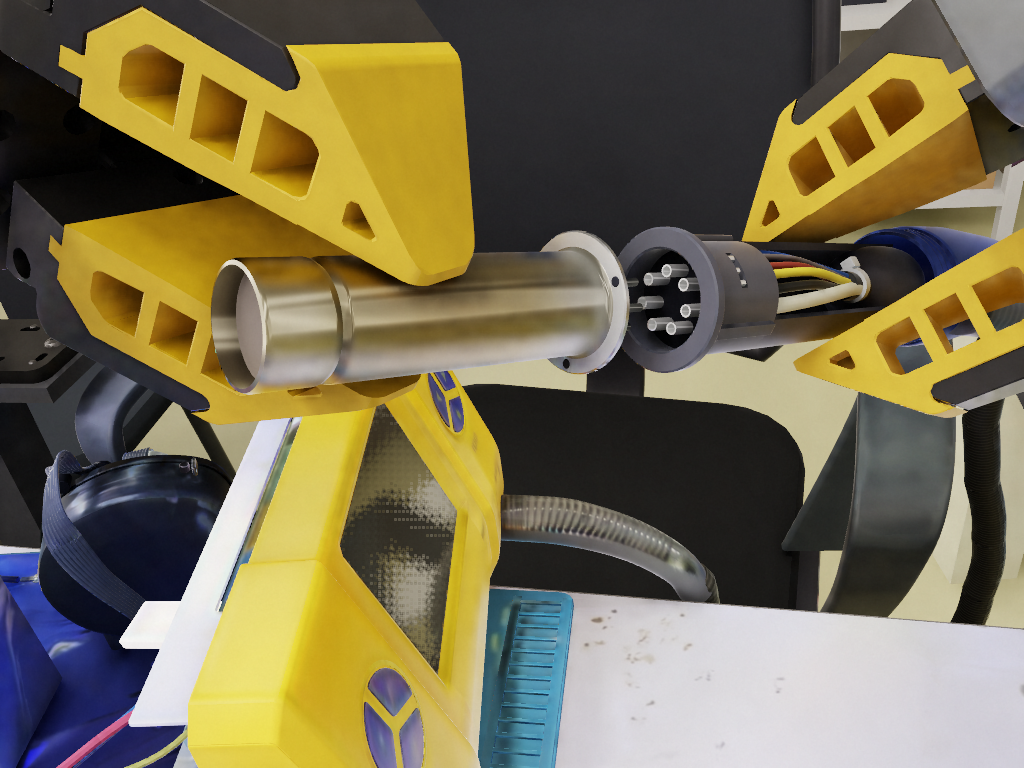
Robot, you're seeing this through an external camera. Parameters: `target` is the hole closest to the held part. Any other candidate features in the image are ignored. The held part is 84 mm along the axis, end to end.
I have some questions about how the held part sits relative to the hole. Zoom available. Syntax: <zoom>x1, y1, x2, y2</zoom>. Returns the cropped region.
<zoom>380, 50, 760, 430</zoom>
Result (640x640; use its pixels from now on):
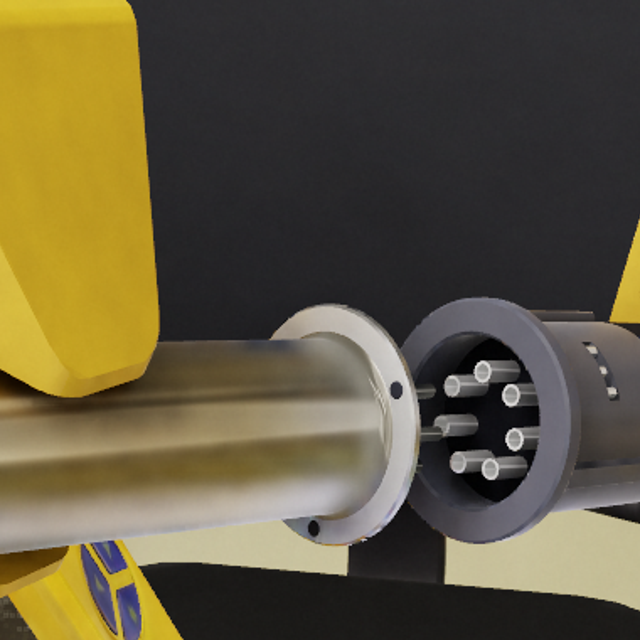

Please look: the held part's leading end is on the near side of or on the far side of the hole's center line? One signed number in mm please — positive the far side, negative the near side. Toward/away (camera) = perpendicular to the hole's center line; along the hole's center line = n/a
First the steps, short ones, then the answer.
Leading end at (404, 420), hole at (469, 422)
Gap along the axis ≈ 2.9 mm
Pushed straight in, it lands at (420, 419)
Its miss has a component of 48.8 px to the far side
Scale that way ≈ 5.98 px/mm
Offset = 48.8 / 5.98 = 8.2 mm
Answer: +8.2

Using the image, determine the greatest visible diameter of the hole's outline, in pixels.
174 px

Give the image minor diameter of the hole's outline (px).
130 px

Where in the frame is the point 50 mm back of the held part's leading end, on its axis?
(74, 444)

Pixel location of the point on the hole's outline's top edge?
(465, 334)

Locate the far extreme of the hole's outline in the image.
(406, 425)

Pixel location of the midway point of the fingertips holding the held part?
(60, 488)

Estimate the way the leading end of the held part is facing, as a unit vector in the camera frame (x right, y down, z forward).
[0.77, -0.11, 0.63]

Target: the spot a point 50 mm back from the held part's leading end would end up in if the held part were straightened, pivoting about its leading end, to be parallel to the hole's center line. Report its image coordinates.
(69, 441)

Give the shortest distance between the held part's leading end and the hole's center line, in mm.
8.2 mm
